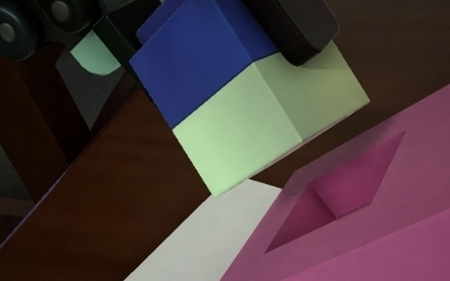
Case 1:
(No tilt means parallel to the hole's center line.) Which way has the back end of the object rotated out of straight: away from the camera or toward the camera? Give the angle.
Away from the camera, 13°
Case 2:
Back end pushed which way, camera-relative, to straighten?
Toward the camera.
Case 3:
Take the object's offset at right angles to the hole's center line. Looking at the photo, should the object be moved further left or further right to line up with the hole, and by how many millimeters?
Further right, 1.8 mm
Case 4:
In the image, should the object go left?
No
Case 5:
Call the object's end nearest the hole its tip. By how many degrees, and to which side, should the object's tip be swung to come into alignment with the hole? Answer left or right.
6 degrees, right
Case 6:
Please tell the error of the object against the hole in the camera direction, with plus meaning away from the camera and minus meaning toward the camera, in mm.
+2.4 mm
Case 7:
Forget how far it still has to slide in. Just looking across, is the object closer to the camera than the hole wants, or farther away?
farther away
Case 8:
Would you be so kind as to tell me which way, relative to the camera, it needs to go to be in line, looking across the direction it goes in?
Toward the camera
